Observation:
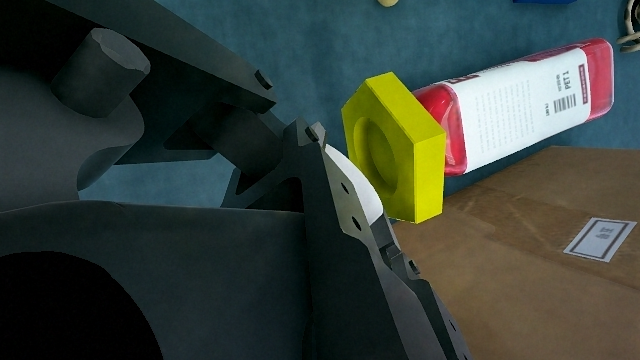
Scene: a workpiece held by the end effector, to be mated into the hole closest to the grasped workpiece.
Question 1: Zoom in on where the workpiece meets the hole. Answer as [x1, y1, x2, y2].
[250, 80, 500, 330]
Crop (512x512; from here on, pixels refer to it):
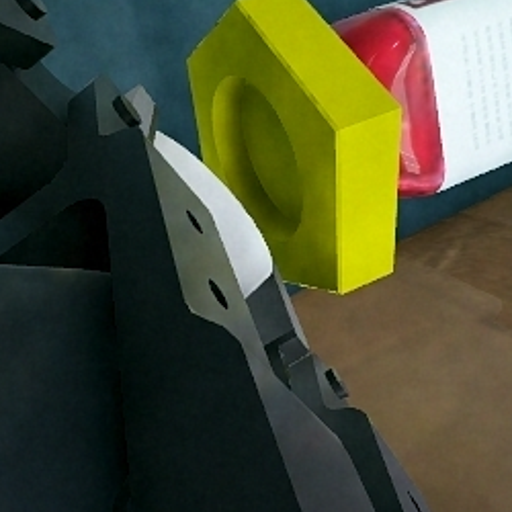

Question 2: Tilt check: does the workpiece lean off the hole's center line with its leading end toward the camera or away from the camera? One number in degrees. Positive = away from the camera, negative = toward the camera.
+1

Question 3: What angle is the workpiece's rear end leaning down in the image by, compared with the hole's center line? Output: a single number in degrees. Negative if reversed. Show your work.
Leading end at [198, 204]
10 mm back along its center line: [164, 235]
If it were straight, that would be at [155, 220]
The difference has a component of 17.2 px down in the image
At about 4.8 px/mm, that's 17.2 / 4.8 = 3.6 mm
Its rear end leans asin(3.6 / 10) = 21° that way, so its leading end points up in the image
Final answer: +21

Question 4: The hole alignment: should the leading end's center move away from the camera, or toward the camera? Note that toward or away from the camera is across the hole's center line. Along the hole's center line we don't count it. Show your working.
Leading end at [198, 204], hole at [251, 160]
Gap along the axis ≈ 20.6 mm
Pushed straight in, it lands at [282, 173]
Its miss has a component of 24.6 px toward the camera
Scale that way ≈ 1.88 px/mm
Offset = 24.6 / 1.88 = 13.1 mm
Final answer: Away

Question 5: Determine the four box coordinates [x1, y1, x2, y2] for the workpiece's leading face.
[133, 127, 272, 276]

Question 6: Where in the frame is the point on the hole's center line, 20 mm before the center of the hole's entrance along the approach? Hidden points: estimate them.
[177, 187]
